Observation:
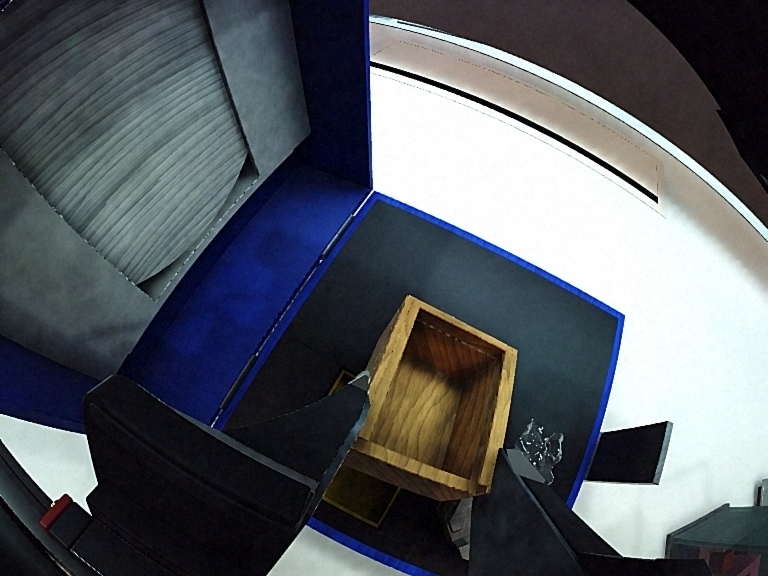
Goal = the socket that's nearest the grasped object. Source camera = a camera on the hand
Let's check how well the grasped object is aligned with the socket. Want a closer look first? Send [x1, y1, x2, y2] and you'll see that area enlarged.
[160, 196, 540, 576]
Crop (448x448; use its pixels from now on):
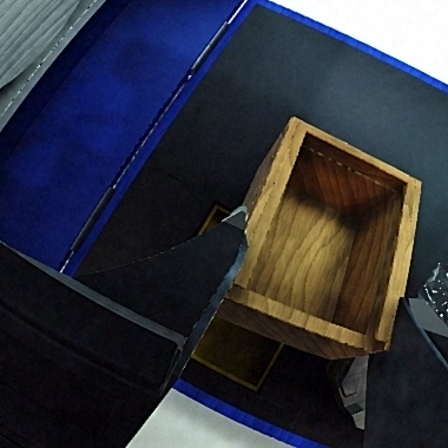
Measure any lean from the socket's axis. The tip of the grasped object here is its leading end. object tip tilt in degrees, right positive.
-16
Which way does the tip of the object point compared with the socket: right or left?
Left
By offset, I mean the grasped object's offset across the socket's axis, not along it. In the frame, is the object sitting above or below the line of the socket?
Above
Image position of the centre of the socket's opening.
[234, 298]
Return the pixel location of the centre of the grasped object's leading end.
[292, 261]
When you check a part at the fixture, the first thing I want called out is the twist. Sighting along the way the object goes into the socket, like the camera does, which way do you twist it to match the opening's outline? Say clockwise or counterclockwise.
clockwise
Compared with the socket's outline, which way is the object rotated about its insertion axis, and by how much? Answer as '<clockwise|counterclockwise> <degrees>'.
counterclockwise 6
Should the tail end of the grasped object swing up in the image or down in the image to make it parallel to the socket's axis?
down
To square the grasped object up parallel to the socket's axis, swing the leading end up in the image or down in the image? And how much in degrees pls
up, 11°
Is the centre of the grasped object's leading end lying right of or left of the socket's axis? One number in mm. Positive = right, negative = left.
19.3
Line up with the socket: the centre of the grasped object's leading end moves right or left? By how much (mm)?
left, 19.3 mm
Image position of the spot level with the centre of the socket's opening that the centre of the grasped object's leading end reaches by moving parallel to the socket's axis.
[288, 264]
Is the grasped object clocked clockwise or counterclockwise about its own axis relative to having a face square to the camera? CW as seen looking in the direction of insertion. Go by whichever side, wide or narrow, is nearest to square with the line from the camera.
counterclockwise
